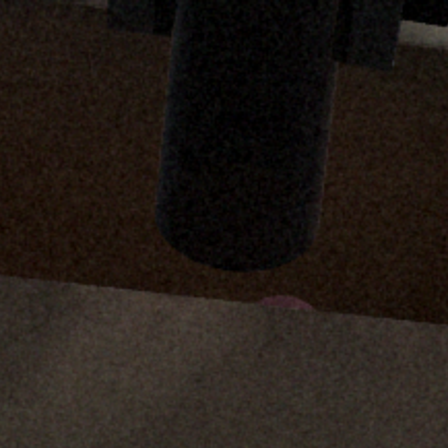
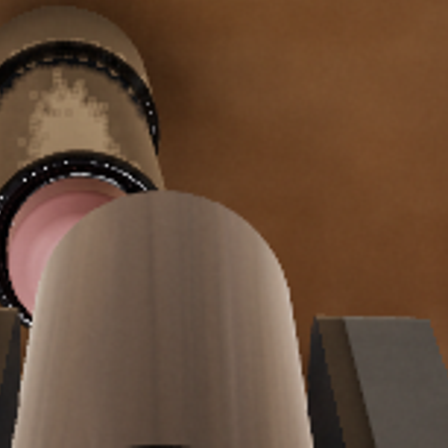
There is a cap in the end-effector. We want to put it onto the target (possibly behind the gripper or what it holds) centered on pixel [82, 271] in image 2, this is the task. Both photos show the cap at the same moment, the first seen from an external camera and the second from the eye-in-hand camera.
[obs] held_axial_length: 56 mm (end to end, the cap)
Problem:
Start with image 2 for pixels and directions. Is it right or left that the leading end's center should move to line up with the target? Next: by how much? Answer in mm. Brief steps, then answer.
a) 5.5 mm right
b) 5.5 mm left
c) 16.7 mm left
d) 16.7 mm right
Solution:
Leading end at (162, 316), target at (82, 271)
Gap along the axis ≈ 15.2 mm
Pushed straight on, it lands at (151, 262)
Its miss has a component of 69.6 px right
Scale that way ≈ 12.77 px/mm
Offset = 69.6 / 12.77 = 5.5 mm
Final answer: b
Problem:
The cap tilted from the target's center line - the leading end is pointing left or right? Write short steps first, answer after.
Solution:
Leading end at (162, 316)
20 mm back along its center line: (162, 402)
If it were straight, that would be at (181, 403)
The difference has a component of 18.2 px left
At about 15.45 px/mm, that's 18.2 / 15.45 = 1.2 mm
Its back end leans asin(1.2 / 20) = 3° that way, so its leading end points right
Final answer: Right
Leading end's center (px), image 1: (236, 216)
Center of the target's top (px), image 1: (281, 317)
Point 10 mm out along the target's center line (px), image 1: (284, 251)
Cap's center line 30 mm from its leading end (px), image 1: (259, 9)
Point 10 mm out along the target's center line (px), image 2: (85, 306)
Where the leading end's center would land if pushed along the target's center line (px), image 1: (233, 317)
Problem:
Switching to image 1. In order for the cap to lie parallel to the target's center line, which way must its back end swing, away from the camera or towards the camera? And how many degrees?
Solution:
Away, 1°
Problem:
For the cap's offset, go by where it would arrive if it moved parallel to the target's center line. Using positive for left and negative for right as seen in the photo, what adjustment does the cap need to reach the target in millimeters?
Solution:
-5.4 mm
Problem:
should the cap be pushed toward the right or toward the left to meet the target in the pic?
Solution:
toward the right
